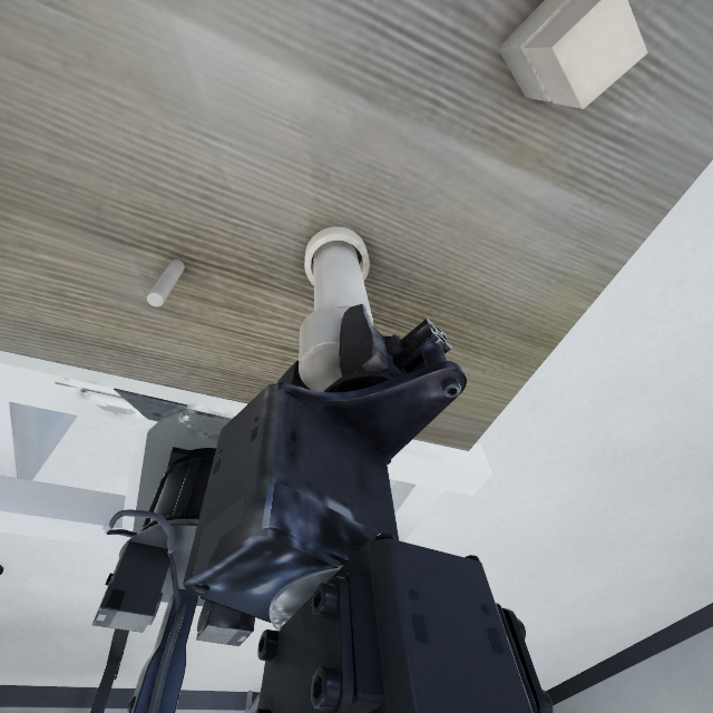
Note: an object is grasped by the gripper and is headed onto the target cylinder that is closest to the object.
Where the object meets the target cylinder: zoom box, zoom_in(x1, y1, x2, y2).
zoom_in(220, 250, 400, 430)
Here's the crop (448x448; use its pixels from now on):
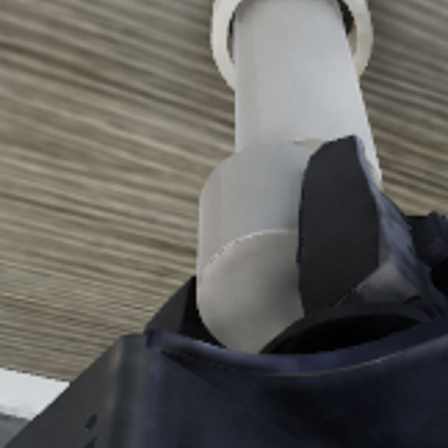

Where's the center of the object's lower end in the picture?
(276, 208)

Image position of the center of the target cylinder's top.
(311, 204)

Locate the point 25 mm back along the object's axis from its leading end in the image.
(282, 286)

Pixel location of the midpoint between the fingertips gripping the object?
(292, 253)

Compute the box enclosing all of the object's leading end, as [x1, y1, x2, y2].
[199, 142, 351, 269]

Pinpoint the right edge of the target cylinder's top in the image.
(385, 197)

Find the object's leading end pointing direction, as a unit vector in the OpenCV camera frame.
[-0.10, -0.58, 0.81]

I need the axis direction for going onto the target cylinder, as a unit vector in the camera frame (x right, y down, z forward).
[-0.09, -0.59, 0.80]

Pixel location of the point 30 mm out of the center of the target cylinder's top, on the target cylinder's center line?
(322, 299)

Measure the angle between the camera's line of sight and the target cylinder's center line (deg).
32.9°

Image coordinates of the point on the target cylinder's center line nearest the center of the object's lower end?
(311, 209)

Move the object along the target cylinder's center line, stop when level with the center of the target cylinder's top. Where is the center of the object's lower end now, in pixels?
(275, 204)

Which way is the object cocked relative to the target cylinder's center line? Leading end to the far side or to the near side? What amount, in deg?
Far side, 0.4°
